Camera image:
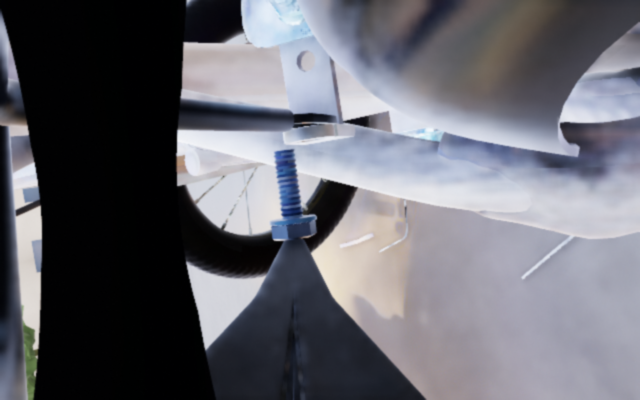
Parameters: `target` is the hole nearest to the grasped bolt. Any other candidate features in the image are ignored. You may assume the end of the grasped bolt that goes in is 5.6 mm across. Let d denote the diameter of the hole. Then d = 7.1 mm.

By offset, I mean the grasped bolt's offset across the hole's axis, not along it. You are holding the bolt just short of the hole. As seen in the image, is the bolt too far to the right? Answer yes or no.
No
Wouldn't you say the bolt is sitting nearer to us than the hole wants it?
No
